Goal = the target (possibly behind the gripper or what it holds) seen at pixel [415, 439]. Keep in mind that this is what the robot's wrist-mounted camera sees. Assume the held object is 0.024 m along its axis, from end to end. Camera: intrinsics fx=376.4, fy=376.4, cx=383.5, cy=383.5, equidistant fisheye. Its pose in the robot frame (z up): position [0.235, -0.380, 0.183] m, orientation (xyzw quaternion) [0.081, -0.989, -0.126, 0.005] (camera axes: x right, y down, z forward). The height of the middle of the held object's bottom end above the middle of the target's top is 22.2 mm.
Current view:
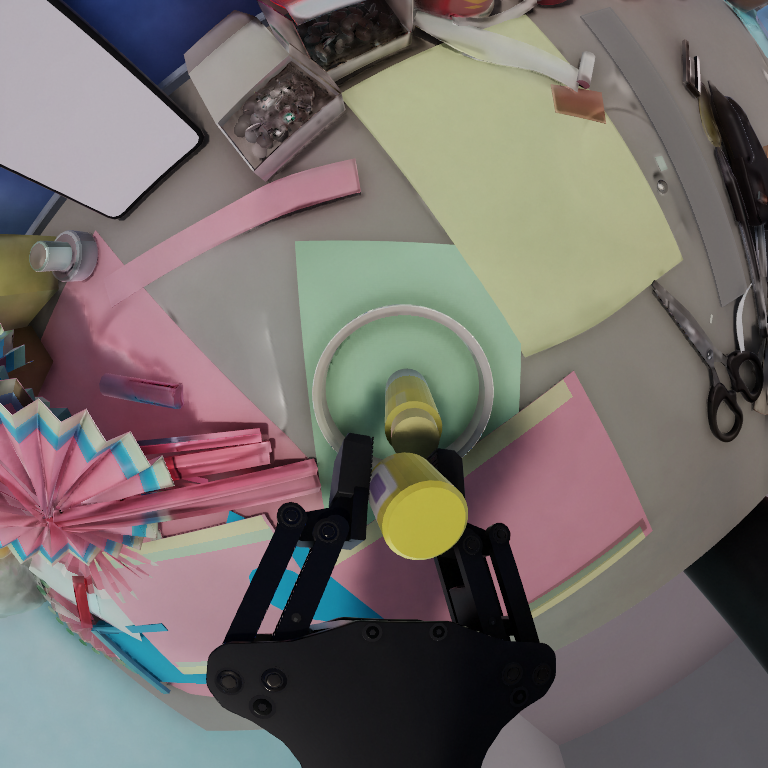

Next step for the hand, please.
Swing the held object's rear end 13° left and 7° away from the camera, pivoting on its leading end. Move the held object 6 mm right and 5 mm towards the camera. Then guide it straight on.
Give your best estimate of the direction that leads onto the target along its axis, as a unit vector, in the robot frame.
[0.00, 0.00, -1.00]
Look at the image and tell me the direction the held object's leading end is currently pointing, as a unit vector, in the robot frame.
[0.18, 0.18, -0.97]
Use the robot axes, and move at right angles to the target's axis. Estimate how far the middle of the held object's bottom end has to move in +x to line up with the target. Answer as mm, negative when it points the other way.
-4
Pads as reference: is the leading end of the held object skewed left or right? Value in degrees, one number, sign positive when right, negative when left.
0
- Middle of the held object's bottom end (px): (402,487)
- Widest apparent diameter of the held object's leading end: 73 px
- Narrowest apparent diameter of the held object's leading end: 65 px
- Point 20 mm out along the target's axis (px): (420,466)
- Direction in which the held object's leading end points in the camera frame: [-0.20, -0.10, 0.97]
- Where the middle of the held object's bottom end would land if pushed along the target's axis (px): (400,454)
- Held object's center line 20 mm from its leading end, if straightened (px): (405,528)
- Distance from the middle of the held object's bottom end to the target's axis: 7 mm
